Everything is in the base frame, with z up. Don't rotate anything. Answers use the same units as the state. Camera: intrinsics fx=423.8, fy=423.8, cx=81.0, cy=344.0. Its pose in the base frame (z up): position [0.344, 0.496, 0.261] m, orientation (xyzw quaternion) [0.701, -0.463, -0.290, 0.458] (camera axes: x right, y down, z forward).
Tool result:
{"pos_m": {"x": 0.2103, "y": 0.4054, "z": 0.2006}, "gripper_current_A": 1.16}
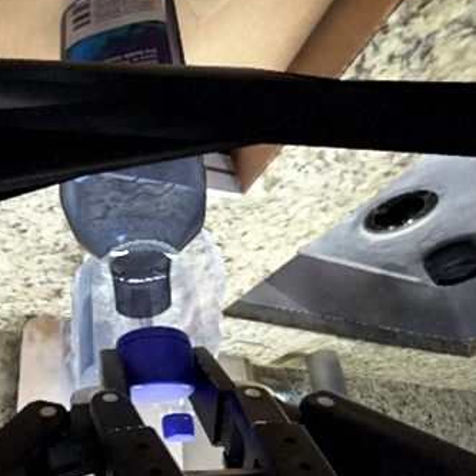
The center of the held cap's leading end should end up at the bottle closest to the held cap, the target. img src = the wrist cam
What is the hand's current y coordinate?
0.4054
